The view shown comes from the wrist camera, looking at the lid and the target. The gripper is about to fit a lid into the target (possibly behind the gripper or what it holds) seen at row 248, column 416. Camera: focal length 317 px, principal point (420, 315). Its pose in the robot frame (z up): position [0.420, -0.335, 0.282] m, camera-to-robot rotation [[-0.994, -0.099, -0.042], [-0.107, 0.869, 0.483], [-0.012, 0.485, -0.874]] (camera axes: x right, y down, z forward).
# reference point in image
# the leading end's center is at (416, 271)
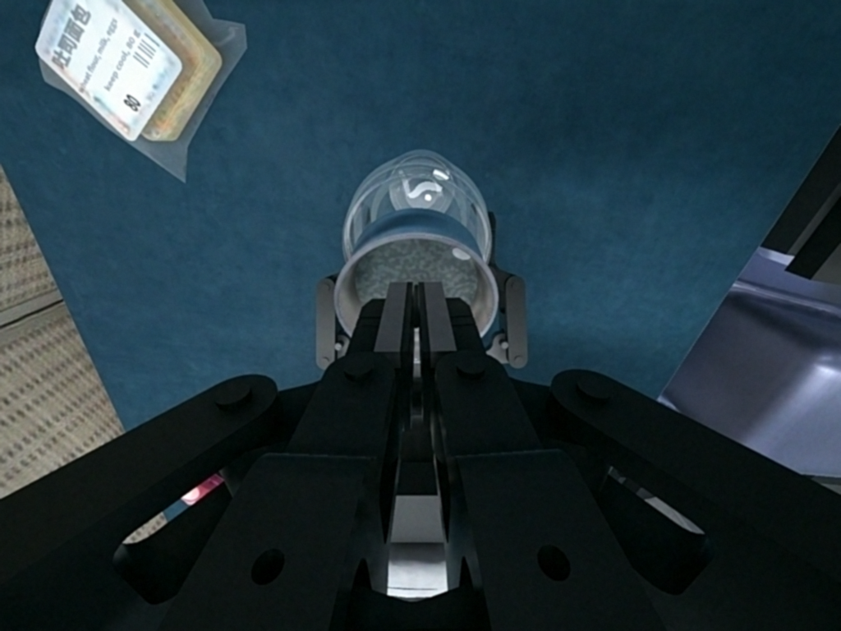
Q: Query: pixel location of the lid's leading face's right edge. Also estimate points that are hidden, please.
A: (480, 275)

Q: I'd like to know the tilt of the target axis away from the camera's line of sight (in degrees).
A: 17 degrees

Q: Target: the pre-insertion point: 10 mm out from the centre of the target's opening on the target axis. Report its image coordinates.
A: (416, 256)

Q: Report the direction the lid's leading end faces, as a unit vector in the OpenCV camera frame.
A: [-0.01, -0.65, 0.76]

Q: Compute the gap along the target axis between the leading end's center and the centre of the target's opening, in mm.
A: 18.3 mm

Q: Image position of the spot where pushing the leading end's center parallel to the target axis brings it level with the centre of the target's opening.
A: (417, 255)

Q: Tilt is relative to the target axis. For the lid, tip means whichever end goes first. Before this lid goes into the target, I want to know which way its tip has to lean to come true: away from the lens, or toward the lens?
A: Away from the lens

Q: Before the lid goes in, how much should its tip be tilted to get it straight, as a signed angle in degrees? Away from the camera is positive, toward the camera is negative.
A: +11°

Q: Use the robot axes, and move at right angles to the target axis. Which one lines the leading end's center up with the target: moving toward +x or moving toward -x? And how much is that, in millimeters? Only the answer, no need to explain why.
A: +x, 0.6 mm

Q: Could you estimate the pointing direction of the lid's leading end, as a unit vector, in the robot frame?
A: [0.04, -0.19, -0.98]

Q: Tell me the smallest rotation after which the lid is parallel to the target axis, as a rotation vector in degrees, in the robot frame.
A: [11, 2, 0]

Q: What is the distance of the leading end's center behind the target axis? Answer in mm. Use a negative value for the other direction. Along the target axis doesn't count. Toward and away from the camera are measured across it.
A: 2.8

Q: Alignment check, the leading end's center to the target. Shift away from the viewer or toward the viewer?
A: toward

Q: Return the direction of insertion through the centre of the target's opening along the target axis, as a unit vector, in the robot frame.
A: [0.00, 0.00, -1.00]
